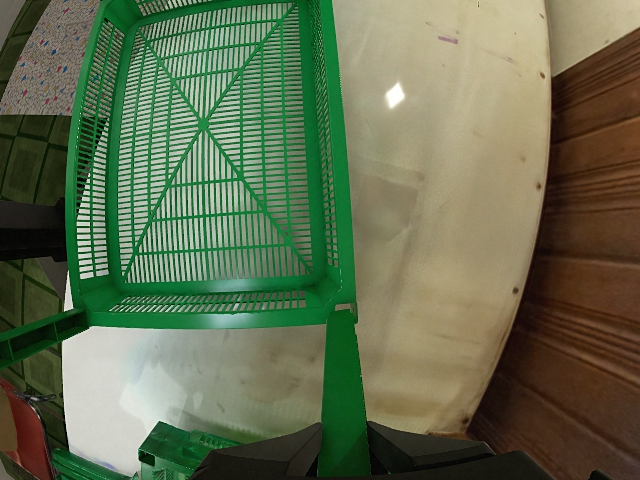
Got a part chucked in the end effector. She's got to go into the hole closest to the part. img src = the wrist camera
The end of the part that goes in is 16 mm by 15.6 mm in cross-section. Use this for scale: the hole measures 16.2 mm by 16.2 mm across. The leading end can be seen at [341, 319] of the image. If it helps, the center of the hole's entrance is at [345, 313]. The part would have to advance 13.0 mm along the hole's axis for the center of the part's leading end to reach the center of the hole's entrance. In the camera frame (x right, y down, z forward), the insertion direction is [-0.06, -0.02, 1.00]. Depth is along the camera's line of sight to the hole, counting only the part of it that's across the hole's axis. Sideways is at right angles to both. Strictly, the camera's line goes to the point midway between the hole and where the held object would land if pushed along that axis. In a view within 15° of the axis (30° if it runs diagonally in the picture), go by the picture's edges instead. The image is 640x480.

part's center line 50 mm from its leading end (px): [342, 357]
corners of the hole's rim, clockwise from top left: [334, 304], [355, 302], [356, 322], [336, 324]
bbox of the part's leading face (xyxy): [328, 308, 353, 329]
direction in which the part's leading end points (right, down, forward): [0.04, -0.22, 0.97]
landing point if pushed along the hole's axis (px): [339, 314]
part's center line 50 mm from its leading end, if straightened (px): [352, 342]
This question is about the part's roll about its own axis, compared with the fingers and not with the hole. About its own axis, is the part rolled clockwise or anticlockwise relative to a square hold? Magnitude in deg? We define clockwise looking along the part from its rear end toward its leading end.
anticlockwise, 8.7°
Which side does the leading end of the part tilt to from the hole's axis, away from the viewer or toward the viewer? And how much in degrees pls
toward, 7.6°
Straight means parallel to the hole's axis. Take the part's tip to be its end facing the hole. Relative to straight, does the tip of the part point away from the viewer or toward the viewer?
toward
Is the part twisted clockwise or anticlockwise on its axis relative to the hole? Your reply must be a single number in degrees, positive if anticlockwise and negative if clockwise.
7.4
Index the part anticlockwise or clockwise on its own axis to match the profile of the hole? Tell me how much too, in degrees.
clockwise, 7.4°
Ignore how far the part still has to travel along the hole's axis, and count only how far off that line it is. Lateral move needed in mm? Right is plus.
5.0 mm
